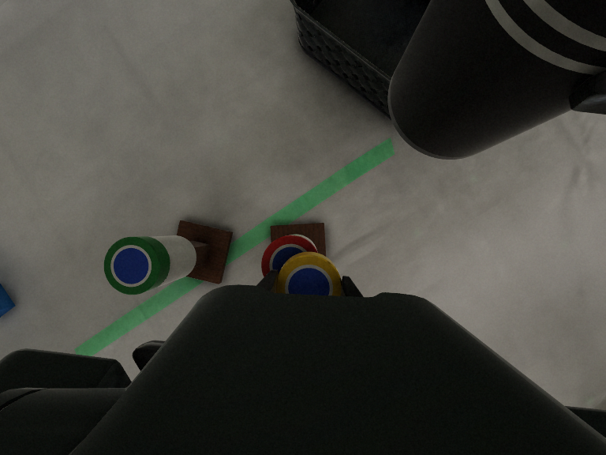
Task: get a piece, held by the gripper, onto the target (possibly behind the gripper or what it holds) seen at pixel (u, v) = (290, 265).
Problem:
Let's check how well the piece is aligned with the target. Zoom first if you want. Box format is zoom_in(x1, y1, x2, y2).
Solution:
zoom_in(220, 190, 400, 370)
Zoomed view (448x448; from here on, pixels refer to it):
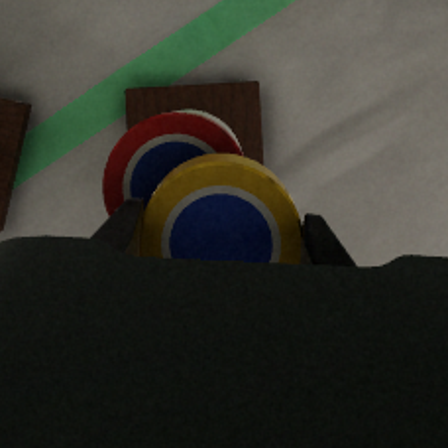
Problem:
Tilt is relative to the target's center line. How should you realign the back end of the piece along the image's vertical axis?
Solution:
Tilt it up
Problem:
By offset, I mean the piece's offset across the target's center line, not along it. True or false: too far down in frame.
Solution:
True
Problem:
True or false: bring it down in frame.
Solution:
False
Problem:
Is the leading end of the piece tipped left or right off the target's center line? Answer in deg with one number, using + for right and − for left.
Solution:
0
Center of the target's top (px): (175, 187)
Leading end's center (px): (221, 228)
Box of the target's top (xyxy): [102, 113, 250, 262]
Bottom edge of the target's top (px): (175, 263)
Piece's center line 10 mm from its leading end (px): (220, 240)
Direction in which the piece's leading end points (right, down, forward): [0.03, -0.07, 1.00]
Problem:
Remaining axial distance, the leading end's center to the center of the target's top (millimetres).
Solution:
Hard to tell when looking along the axis: roughly 0 to 14 mm. A look from the side would help.
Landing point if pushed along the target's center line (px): (221, 225)
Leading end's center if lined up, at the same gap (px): (174, 189)
